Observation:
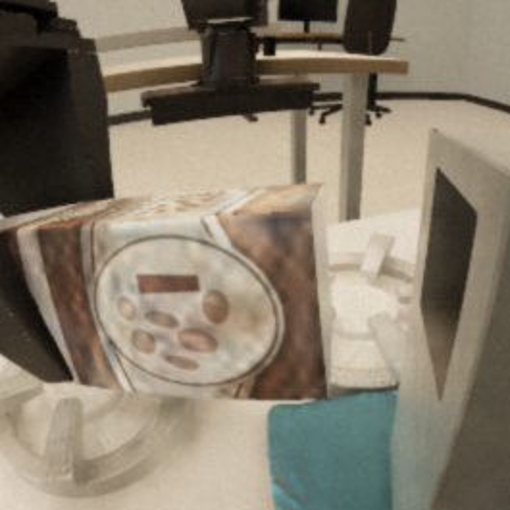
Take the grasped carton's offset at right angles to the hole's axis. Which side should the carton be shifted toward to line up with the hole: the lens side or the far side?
the lens side
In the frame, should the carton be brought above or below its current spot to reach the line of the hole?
Above
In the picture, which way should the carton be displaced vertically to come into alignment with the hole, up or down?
Up
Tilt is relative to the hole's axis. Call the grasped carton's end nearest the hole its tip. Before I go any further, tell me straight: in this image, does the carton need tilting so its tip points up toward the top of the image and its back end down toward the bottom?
No
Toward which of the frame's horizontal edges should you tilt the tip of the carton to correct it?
Toward the bottom edge
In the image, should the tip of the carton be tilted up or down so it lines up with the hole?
down
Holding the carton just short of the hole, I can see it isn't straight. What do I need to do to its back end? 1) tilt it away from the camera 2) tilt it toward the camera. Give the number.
1
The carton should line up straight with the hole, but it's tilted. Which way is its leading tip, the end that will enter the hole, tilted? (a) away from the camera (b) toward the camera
a
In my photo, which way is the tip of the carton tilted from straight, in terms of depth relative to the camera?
Away from the camera
